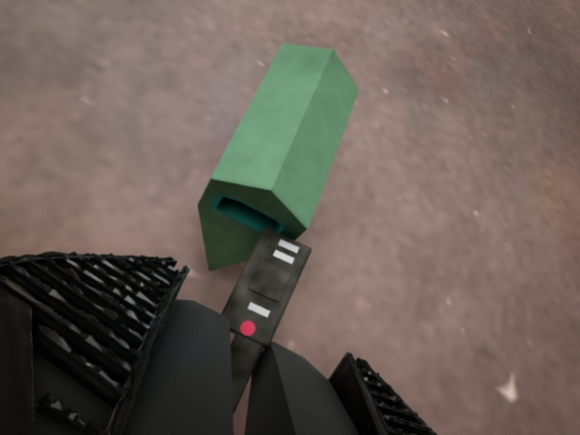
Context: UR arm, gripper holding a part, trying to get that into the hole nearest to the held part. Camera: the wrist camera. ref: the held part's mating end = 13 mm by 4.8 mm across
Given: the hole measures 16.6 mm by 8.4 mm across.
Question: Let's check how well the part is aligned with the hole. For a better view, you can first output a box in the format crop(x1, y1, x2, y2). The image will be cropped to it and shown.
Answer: crop(160, 110, 440, 390)
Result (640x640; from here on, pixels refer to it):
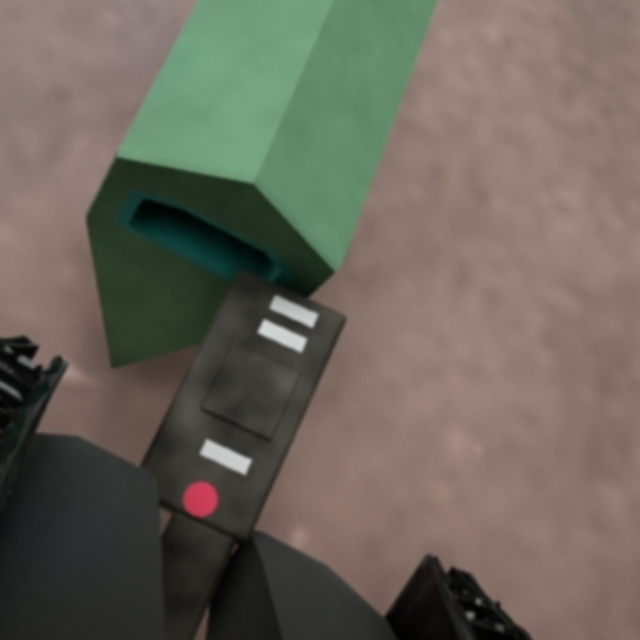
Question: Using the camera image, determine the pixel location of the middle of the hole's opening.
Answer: (206, 244)
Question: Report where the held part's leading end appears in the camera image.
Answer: (292, 296)
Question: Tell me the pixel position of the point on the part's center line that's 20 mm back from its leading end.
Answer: (212, 464)
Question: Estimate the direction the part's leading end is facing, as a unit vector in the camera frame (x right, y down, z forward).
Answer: [0.40, -0.83, 0.38]
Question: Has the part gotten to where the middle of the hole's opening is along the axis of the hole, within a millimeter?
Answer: Yes
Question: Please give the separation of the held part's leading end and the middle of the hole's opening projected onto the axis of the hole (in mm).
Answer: 0.7
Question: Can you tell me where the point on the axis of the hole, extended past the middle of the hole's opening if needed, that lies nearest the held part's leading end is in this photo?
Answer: (204, 249)
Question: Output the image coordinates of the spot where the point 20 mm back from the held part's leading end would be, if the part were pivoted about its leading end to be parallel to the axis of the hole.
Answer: (228, 461)
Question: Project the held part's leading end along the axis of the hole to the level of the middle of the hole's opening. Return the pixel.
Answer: (294, 291)
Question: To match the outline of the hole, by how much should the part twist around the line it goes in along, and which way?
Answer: Clockwise, 14.3°.
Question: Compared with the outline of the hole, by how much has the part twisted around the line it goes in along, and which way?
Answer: Anticlockwise, 14.3°.
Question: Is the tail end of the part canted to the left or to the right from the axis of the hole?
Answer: Left
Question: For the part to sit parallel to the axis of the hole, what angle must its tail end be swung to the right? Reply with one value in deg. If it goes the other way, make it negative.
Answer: +3.5
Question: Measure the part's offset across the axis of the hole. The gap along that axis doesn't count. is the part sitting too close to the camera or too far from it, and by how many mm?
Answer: too far from the camera, 2.0 mm
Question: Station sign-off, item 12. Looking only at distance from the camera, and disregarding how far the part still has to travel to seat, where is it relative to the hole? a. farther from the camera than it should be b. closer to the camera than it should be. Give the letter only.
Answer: a
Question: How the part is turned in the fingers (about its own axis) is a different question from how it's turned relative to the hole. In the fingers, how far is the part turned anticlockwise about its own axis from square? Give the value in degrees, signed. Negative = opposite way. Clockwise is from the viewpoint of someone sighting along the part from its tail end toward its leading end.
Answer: +15.3
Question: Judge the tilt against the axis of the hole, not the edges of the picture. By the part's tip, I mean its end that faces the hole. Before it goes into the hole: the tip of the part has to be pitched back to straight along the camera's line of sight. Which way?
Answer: Away from the lens
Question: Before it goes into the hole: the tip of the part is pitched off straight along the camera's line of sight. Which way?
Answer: Toward the lens
